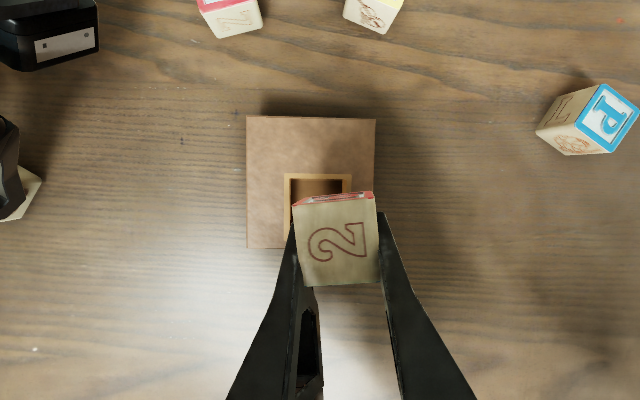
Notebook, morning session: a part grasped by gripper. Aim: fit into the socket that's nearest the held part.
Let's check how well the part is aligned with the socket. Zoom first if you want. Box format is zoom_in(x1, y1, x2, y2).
zoom_in(280, 120, 430, 270)
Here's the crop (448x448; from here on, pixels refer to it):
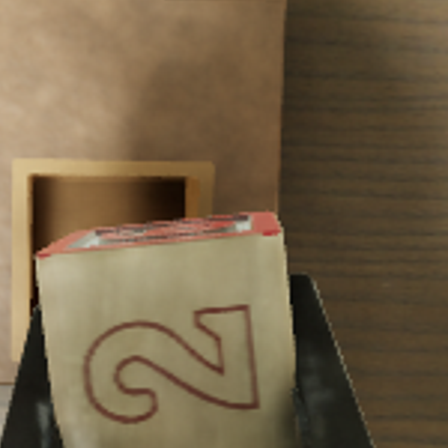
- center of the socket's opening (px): [112, 262]
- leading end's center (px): [183, 320]
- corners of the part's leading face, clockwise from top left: [76, 230], [270, 210], [290, 411], [99, 425]
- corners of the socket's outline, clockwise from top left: [27, 174], [199, 177], [194, 348], [25, 346]
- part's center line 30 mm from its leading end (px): [168, 369]
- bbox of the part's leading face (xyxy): [76, 210, 290, 425]
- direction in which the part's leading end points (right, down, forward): [0.13, -0.11, 0.99]
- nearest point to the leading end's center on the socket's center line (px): [122, 288]
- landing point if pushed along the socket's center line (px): [161, 288]
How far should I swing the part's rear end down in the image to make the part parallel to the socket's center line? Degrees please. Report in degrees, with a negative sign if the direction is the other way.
-1
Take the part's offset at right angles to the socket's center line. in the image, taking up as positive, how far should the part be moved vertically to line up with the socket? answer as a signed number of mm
+5 mm
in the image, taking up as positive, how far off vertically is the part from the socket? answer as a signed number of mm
-5 mm
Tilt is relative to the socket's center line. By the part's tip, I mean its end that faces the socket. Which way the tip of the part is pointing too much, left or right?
It points too much to the right.
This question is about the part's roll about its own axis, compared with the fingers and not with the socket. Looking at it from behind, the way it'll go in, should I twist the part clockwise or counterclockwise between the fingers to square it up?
counterclockwise
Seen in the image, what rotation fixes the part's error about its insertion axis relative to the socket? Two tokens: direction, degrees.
clockwise 8
